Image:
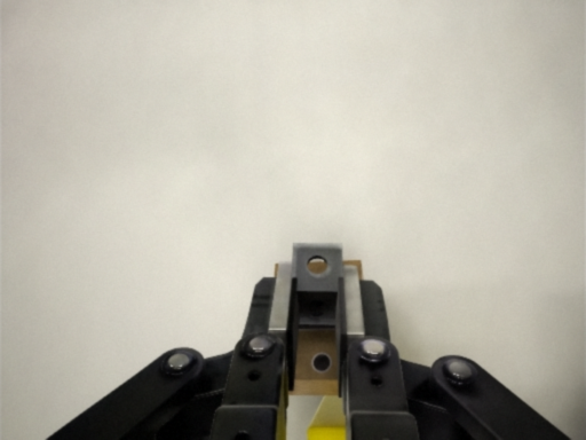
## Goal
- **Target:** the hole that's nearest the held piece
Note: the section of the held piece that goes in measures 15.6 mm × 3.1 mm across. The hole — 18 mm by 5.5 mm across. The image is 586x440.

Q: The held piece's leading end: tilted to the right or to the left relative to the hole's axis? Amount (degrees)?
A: 8.1° left

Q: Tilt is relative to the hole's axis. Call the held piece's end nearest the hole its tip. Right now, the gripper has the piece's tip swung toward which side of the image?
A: Left

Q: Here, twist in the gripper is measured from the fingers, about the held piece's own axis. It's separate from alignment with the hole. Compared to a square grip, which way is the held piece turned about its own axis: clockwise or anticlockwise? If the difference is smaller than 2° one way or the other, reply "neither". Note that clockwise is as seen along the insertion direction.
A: neither

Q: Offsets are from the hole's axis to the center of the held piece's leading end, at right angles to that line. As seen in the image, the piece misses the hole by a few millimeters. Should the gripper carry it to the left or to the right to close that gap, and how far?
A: To the right, 1.7 mm
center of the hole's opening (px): [322, 320]
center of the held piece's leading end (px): [317, 320]
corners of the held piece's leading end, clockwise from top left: [294, 315], [339, 316], [339, 325], [294, 324]
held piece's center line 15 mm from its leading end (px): [317, 302]
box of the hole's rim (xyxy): [296, 312, 348, 328]
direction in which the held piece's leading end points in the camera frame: [0.04, 0.55, 0.83]
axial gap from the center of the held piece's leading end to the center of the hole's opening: 2.5 mm
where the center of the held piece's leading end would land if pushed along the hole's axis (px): [318, 323]
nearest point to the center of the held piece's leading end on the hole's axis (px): [321, 318]
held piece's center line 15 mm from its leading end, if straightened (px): [310, 302]
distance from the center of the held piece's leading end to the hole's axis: 1.8 mm
